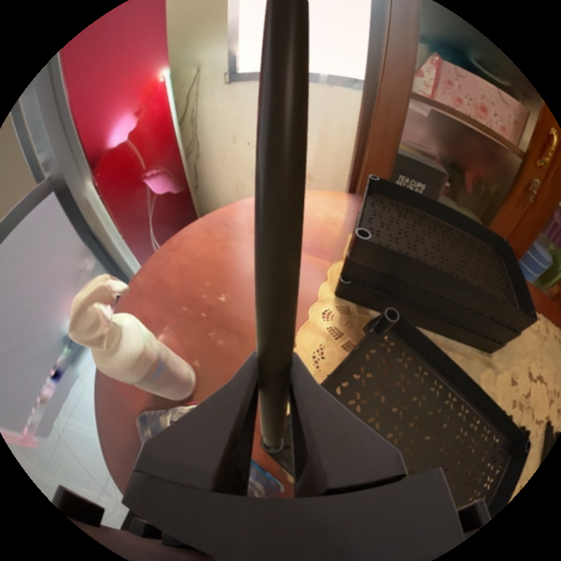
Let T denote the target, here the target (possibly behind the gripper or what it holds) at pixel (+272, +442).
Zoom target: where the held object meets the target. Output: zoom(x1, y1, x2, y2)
zoom(220, 390, 320, 490)
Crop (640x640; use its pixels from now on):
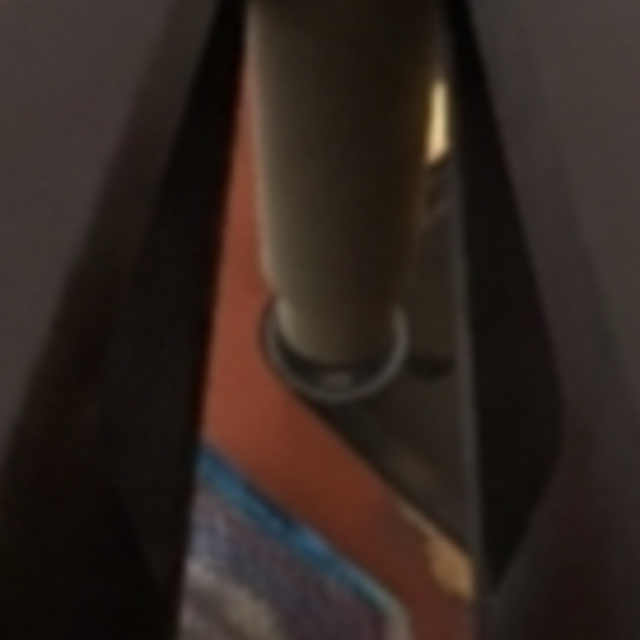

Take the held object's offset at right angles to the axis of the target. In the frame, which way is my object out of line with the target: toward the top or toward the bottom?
top

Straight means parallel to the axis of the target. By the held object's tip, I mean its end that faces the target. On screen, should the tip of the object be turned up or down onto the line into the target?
up

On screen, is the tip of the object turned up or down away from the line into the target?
down
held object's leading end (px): [338, 318]
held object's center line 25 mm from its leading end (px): [340, 225]
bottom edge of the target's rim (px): [335, 389]
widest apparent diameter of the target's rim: 116 px
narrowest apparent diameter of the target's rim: 104 px
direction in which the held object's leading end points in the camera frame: [-0.03, 0.91, 0.40]

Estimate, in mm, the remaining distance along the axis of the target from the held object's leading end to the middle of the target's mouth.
Unclear from nearly end-on: about 0 to 13 mm. A side view would settle it.
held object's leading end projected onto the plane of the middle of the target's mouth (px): [338, 315]
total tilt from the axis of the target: 29°
